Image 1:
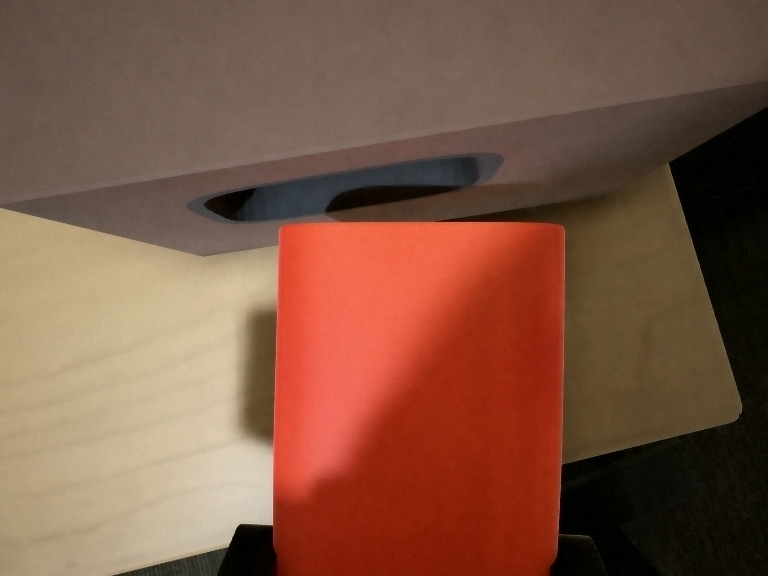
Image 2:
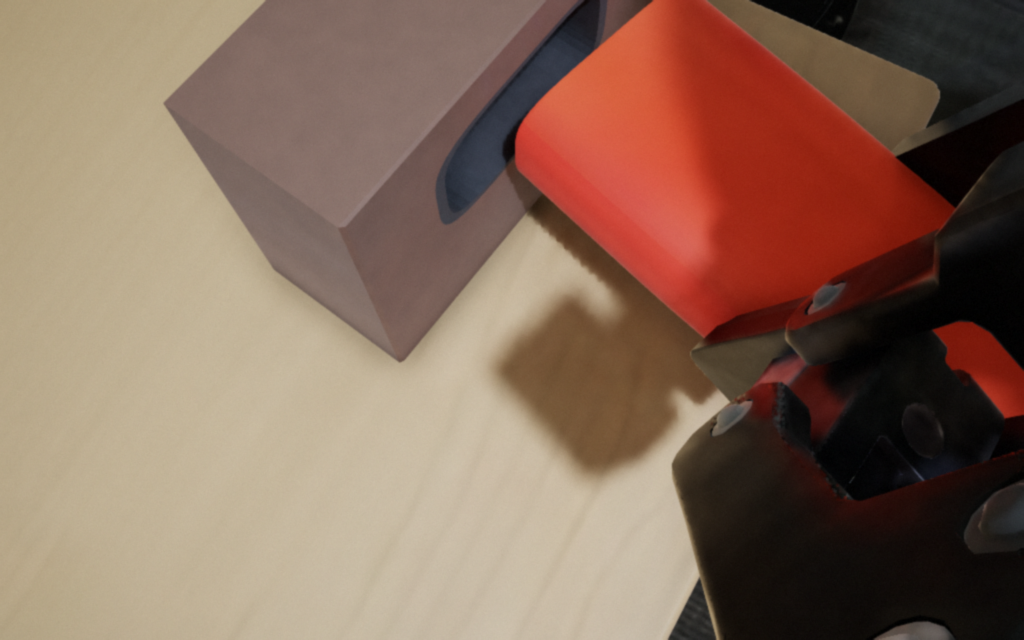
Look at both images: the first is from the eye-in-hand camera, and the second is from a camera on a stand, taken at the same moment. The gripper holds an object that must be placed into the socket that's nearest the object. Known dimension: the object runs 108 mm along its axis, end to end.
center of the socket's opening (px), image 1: (348, 193)
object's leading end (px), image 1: (418, 230)
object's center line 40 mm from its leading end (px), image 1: (414, 498)
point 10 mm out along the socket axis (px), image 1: (356, 255)
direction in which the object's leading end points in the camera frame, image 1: [0.02, -1.00, 0.03]
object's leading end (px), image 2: (599, 76)
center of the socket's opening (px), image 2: (525, 105)
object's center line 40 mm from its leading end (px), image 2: (781, 231)
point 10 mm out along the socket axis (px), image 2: (572, 135)
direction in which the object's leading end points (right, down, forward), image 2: [-0.69, -0.67, 0.26]
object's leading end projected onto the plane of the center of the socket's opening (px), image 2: (560, 53)
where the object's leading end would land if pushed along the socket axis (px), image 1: (411, 178)
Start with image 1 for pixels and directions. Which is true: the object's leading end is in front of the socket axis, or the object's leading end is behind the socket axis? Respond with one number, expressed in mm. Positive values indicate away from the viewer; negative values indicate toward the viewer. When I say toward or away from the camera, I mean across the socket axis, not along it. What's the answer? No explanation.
-3.7
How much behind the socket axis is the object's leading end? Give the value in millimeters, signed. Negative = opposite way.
-3.7
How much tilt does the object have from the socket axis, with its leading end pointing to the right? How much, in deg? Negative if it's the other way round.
9
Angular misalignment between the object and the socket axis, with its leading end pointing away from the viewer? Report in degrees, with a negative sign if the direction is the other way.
-1
